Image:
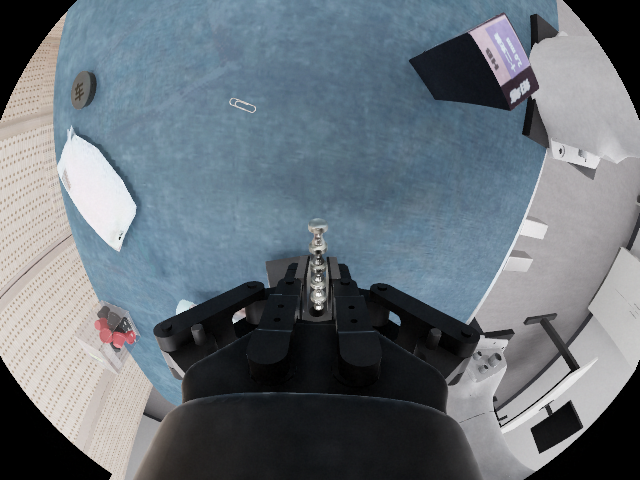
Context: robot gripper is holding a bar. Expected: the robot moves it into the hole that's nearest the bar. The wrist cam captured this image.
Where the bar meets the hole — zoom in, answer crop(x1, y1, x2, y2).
crop(260, 250, 360, 350)
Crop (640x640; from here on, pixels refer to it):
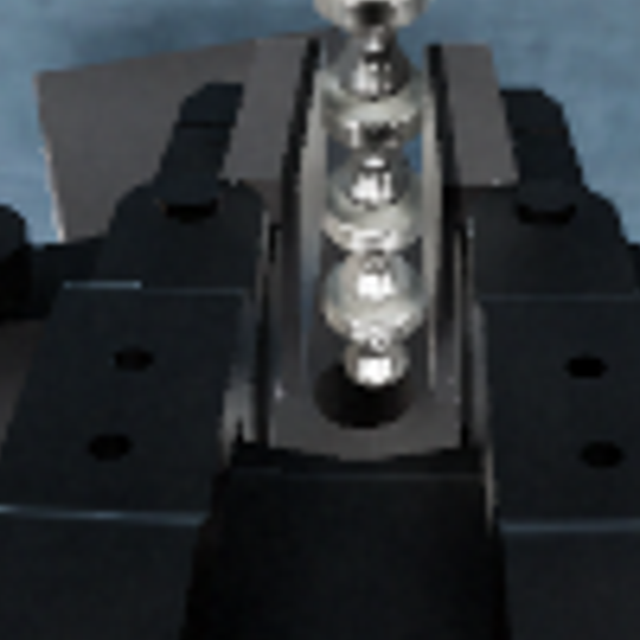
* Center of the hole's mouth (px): (363, 392)
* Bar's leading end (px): (375, 367)
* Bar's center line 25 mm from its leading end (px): (374, 232)
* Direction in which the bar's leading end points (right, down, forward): [0.00, 0.82, 0.57]
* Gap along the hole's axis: 2.7 mm
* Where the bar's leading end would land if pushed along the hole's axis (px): (375, 382)
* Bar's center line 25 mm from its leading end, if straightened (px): (373, 216)

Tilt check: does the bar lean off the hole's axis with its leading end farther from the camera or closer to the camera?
Farther

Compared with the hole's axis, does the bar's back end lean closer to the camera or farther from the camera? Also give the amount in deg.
6° closer

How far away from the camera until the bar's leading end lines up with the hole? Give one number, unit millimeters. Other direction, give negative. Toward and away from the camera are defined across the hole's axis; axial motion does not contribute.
-1.7

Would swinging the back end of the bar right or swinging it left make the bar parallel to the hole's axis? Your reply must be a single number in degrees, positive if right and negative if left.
0
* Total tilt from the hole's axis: 6°
